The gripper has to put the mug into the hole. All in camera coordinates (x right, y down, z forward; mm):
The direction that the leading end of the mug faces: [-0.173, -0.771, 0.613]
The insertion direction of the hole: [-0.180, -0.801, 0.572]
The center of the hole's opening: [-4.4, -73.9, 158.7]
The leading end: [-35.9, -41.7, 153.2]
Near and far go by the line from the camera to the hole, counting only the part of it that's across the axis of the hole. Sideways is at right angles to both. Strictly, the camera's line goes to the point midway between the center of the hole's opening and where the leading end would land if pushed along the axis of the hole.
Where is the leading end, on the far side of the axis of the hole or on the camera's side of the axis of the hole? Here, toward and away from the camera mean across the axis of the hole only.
far side
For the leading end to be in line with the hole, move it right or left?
right
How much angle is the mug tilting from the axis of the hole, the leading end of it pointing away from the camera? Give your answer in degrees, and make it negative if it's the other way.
3
